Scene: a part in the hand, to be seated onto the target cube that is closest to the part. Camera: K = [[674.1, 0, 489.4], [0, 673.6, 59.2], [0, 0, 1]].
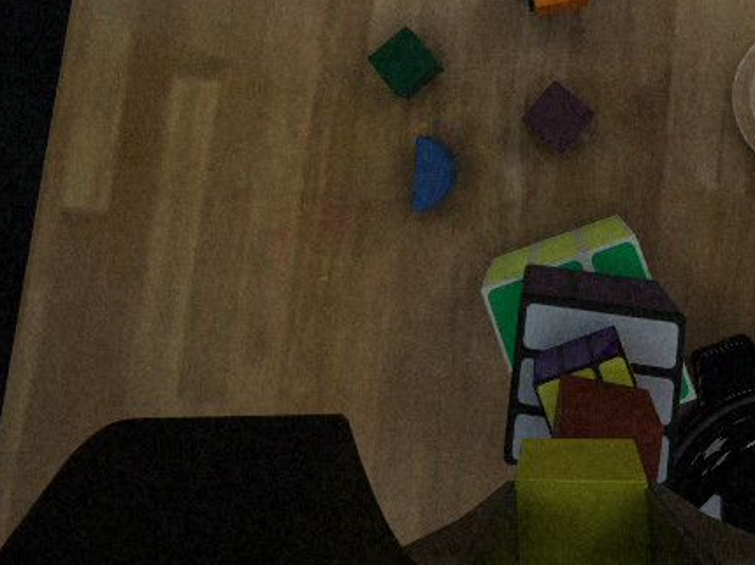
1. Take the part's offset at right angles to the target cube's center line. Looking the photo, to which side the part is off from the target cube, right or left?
Left
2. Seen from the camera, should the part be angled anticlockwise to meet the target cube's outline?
No
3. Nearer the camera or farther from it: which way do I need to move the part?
Farther from it.
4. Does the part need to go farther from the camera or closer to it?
Farther from the camera, by 2.6 mm.
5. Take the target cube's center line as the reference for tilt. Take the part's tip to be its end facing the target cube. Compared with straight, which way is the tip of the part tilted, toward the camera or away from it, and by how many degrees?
Away from the camera, 6.8°
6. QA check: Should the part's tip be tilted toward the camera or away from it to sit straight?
The tip should be tilted 6.8° toward the camera.
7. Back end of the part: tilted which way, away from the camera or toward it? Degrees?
Toward the camera, 6.8°
